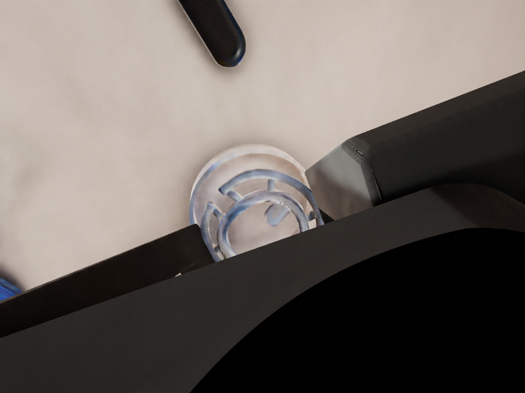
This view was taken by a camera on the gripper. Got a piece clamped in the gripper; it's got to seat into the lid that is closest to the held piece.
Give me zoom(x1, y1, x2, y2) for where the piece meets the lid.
zoom(120, 90, 360, 330)
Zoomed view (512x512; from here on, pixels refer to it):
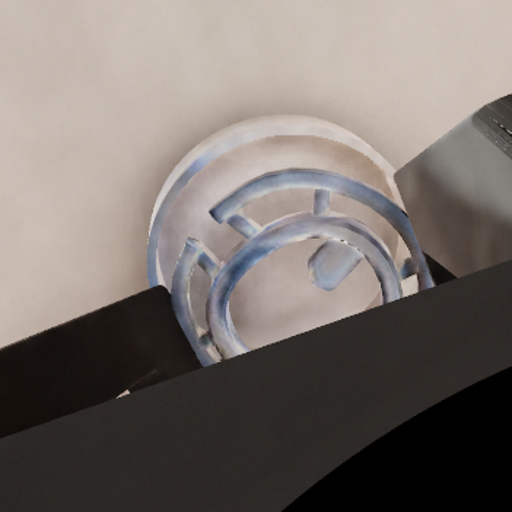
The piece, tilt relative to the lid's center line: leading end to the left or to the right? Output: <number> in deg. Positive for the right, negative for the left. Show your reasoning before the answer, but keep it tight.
Leading end at (299, 295)
10 mm back along its center line: (299, 331)
If it were straight, that would be at (313, 330)
The difference has a component of 12.7 px to the left
At about 7.44 px/mm, that's 12.7 / 7.44 = 1.7 mm
Its back end leans asin(1.7 / 10) = 10° that way, so its leading end points to the right
Answer: +10
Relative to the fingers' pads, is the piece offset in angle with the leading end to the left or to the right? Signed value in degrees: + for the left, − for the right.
0
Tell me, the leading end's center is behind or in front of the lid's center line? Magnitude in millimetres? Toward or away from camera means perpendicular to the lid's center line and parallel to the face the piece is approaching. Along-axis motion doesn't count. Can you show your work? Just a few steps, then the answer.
Leading end at (299, 295), lid at (288, 260)
Gap along the axis ≈ 17.3 mm
Pushed straight in, it lands at (280, 248)
Its miss has a component of 14.3 px toward the viewer
Scale that way ≈ 5.25 px/mm
Offset = 14.3 / 5.25 = 2.7 mm
Answer: 2.7 mm in front
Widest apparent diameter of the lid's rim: 260 px
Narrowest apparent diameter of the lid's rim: 230 px
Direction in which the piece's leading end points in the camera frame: [-0.01, -0.39, 0.92]
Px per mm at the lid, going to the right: 5.8
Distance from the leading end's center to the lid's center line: 2.8 mm
